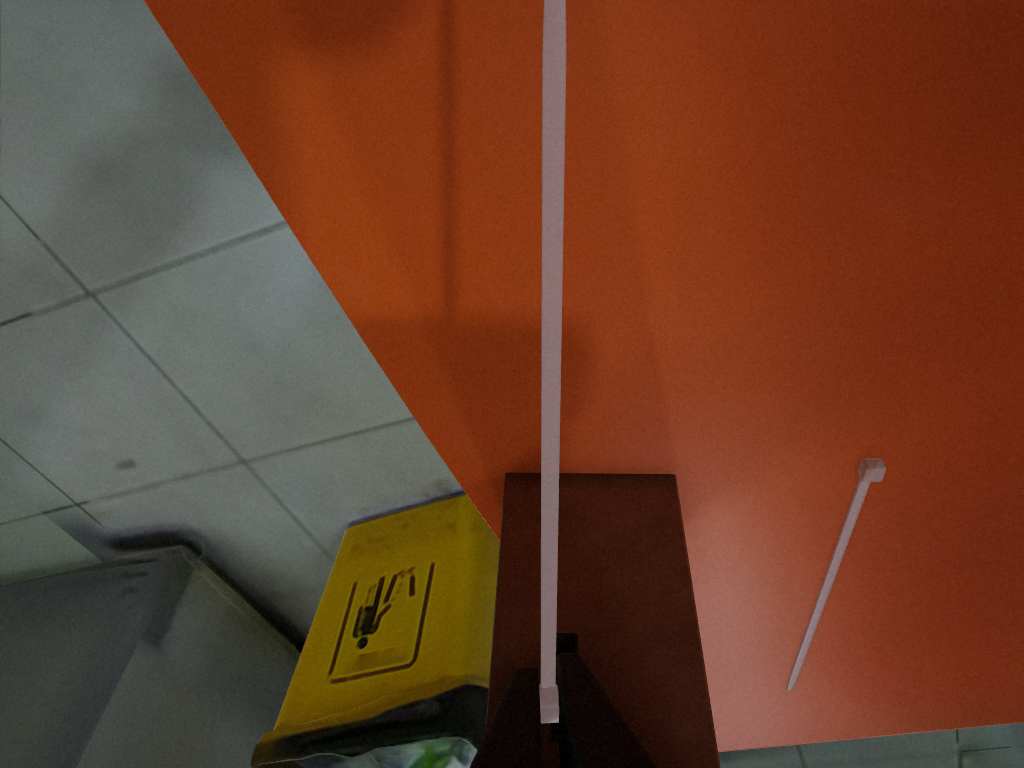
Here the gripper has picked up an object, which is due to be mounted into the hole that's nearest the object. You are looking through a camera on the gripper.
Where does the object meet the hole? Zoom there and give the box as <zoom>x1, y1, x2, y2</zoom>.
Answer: <zoom>440, 538, 670, 768</zoom>
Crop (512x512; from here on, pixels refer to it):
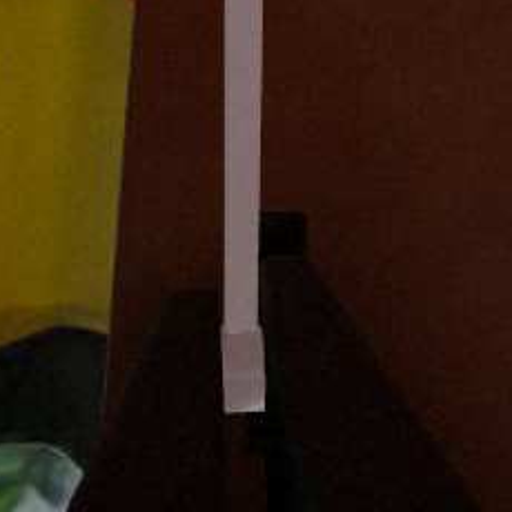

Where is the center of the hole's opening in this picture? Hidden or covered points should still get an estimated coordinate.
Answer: [274, 426]

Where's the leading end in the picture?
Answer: [241, 396]

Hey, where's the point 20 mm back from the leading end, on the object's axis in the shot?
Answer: [243, 177]

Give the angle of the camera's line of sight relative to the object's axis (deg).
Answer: 36.3°

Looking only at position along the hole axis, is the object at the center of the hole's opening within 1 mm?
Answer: no

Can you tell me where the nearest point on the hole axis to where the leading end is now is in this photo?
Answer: [275, 351]

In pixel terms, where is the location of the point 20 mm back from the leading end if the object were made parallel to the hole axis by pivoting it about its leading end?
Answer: [237, 238]

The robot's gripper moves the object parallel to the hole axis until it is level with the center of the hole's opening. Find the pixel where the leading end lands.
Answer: [242, 470]

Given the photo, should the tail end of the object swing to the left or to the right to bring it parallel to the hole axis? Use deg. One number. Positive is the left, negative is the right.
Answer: 1.0

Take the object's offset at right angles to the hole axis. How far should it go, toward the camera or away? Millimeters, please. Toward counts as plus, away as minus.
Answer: -3 mm

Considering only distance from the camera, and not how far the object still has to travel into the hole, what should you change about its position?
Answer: Move it farther from the camera

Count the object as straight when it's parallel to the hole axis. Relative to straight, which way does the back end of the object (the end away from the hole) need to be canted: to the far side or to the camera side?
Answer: Camera side

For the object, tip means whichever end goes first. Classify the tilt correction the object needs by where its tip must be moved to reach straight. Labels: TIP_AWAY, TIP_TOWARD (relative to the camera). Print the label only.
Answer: TIP_AWAY
